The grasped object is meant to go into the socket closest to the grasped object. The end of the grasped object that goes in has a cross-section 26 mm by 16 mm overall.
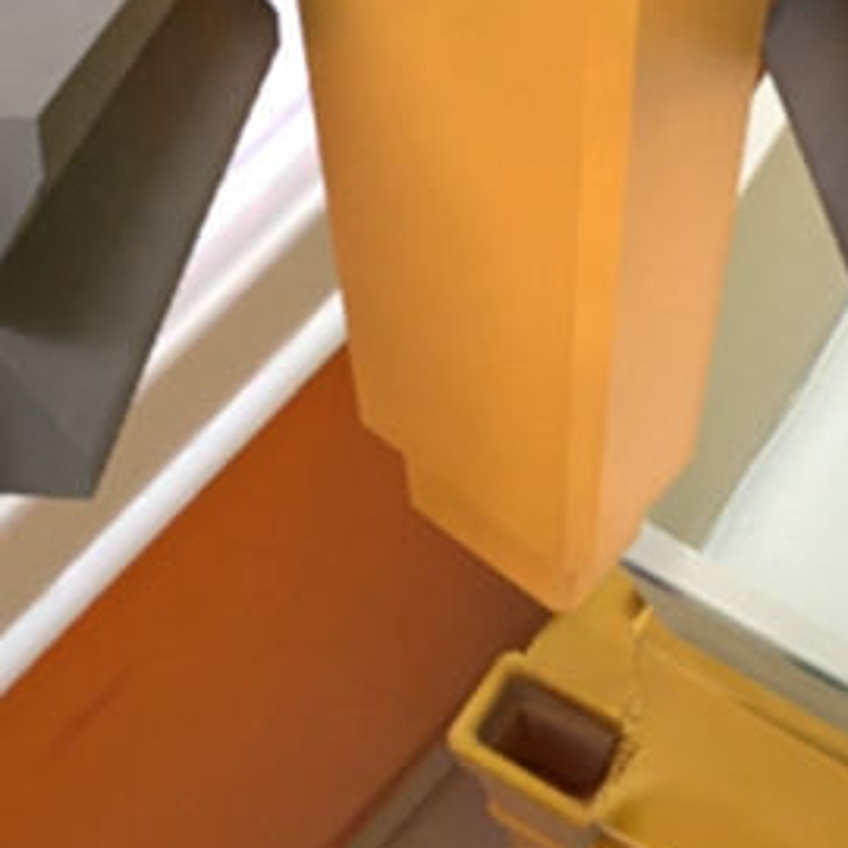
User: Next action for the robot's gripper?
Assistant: Tilt the grasped object's rear end 12° toward the bottom of the picture, pivoting on its leading end. Turn it 7° anticlockwise, as seen from its rear end. Shift the grasped object 7.4 mm toward the bottom of the picture. Then push it straight in.
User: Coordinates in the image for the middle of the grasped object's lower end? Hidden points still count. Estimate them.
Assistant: [523, 512]
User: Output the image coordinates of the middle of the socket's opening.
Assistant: [545, 738]
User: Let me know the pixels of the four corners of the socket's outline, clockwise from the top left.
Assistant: [513, 672], [620, 737], [577, 804], [469, 738]
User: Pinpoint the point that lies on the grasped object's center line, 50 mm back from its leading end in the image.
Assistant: [523, 260]
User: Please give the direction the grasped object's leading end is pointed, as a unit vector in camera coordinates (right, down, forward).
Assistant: [0.01, 0.67, 0.75]
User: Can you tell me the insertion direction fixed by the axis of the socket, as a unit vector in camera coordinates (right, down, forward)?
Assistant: [0.04, 0.50, 0.87]
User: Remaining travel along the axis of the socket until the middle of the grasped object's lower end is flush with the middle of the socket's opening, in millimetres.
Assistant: Unclear from nearly end-on: probably 144 to 178 mm. A side view would settle it.
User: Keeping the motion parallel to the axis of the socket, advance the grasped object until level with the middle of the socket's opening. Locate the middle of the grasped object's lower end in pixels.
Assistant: [544, 704]
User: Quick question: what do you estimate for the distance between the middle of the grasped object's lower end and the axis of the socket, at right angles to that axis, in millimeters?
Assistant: 7.4 mm
